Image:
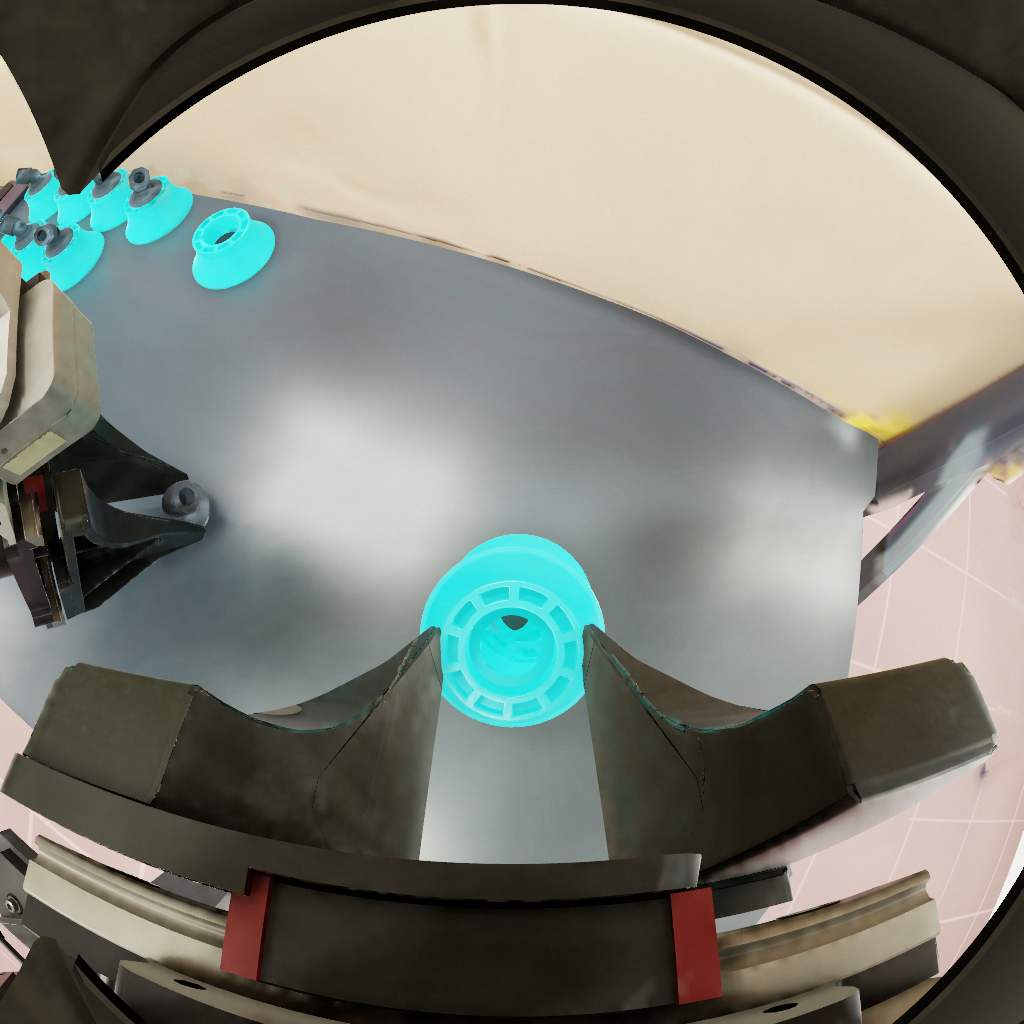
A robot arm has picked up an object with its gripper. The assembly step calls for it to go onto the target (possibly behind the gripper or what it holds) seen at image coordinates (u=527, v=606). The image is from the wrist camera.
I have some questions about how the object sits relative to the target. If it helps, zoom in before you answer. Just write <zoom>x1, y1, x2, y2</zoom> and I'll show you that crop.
<zoom>430, 490, 740, 800</zoom>
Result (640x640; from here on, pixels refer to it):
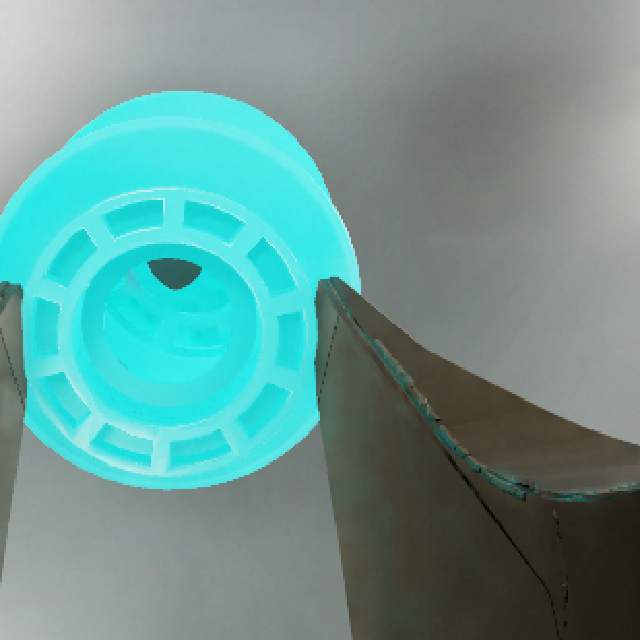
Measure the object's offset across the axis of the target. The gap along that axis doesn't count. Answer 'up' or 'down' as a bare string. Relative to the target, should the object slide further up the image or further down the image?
up
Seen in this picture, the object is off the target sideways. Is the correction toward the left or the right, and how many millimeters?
Toward the right, 7.0 mm
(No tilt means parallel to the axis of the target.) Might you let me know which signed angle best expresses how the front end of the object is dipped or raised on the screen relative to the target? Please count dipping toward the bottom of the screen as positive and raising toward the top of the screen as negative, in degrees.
-8°
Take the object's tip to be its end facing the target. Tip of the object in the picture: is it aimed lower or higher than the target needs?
higher
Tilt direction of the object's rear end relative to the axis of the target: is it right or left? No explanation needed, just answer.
left
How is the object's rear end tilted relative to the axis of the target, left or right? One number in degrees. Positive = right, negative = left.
-7
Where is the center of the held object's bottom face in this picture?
x=170, y=307
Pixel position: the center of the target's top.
x=202, y=241
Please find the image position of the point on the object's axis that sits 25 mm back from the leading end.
x=167, y=335
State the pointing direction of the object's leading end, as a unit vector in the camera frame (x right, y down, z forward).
[0.02, 0.09, 1.00]
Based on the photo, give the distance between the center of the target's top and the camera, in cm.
18.7 cm
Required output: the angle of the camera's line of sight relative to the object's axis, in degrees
9 deg
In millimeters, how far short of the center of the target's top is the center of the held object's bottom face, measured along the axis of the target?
Can't tell exactly when looking along the axis: about 4 to 23 mm. A look from the side would help.
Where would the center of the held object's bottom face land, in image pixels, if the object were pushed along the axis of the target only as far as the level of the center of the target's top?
x=162, y=304
